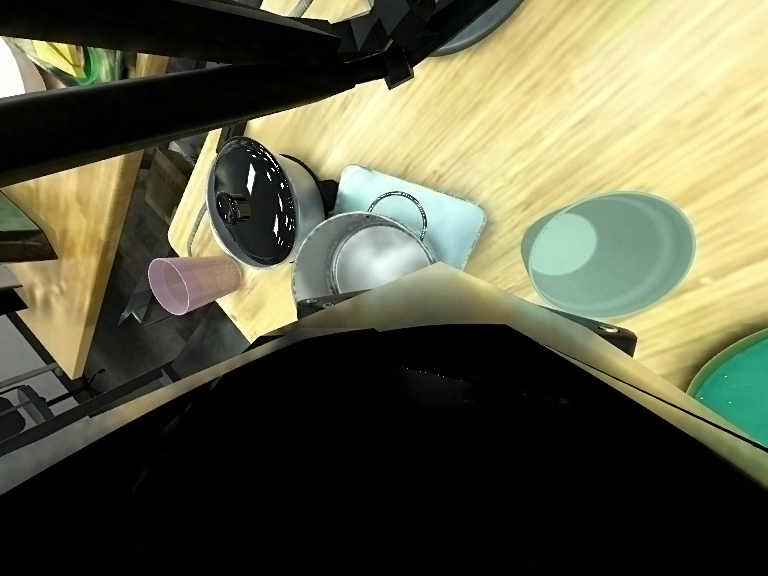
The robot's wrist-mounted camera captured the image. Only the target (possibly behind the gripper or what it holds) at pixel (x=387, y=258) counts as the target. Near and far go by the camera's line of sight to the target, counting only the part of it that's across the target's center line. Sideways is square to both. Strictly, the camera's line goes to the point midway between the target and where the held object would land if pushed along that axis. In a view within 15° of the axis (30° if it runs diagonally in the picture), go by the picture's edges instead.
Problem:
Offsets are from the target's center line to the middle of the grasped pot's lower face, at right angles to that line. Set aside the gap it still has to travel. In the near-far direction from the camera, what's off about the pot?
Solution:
It's too far from the camera.
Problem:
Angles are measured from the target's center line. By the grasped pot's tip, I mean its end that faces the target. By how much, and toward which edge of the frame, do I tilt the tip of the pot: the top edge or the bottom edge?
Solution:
3° toward the bottom edge
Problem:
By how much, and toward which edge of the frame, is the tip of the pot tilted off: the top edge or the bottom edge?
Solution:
3° toward the top edge
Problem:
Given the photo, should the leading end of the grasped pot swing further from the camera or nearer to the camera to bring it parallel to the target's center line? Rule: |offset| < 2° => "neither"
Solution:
nearer
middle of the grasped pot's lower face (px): (381, 277)
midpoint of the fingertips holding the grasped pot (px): (439, 294)
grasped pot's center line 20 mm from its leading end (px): (375, 282)
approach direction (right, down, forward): [0.34, -0.28, 0.90]
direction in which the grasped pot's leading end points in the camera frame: [0.25, -0.29, 0.92]
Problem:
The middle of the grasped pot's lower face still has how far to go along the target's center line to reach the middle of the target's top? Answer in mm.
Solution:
Unclear at this size: roughly 9 to 34 mm. A closer look would help.
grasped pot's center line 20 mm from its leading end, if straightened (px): (373, 282)
